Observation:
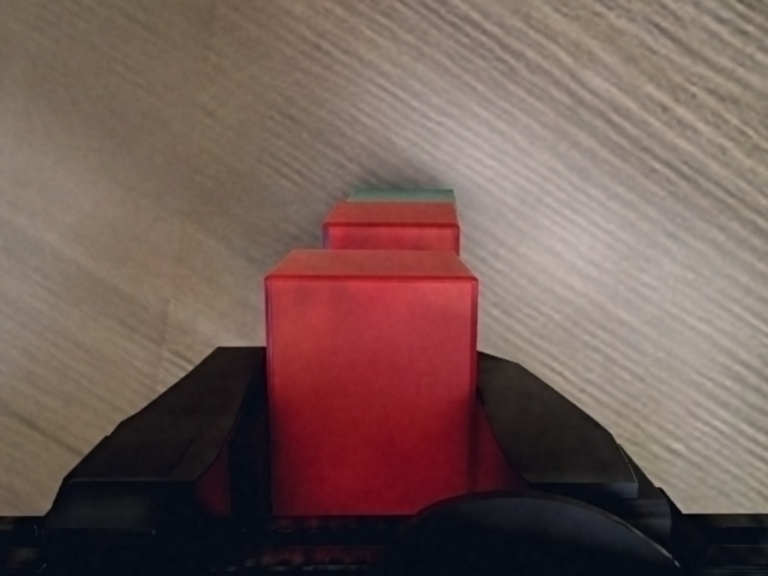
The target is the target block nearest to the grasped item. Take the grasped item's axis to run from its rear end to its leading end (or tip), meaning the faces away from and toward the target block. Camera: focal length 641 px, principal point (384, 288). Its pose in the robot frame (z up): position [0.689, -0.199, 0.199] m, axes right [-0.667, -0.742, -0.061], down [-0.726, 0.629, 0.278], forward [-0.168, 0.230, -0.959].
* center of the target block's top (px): (390, 351)
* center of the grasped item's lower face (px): (373, 405)
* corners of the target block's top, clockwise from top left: (320, 224), (460, 224), (454, 466), (329, 463)
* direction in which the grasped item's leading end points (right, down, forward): [-0.01, -0.18, 0.98]
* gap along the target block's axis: 2.76 cm
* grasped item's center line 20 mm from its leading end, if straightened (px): (364, 461)
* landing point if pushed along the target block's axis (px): (382, 351)
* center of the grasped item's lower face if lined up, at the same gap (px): (383, 405)
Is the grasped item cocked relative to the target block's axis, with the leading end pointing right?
no
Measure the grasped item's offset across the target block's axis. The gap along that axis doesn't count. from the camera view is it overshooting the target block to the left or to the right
to the left
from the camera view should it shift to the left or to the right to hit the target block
to the right
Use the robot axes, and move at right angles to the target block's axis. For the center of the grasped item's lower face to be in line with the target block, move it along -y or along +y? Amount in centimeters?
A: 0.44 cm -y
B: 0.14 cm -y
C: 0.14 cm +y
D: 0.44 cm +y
B
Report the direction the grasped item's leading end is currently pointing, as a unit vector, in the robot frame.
[-0.03, 0.12, -0.99]
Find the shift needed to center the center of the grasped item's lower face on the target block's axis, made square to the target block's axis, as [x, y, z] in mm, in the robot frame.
[-1.2, -1.4, 0.0]
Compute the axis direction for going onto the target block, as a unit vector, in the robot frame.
[0.00, 0.00, -1.00]
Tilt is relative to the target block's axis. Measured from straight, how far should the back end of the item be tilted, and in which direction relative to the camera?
6°, away from the camera
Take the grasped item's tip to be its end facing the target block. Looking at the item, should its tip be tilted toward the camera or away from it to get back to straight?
toward
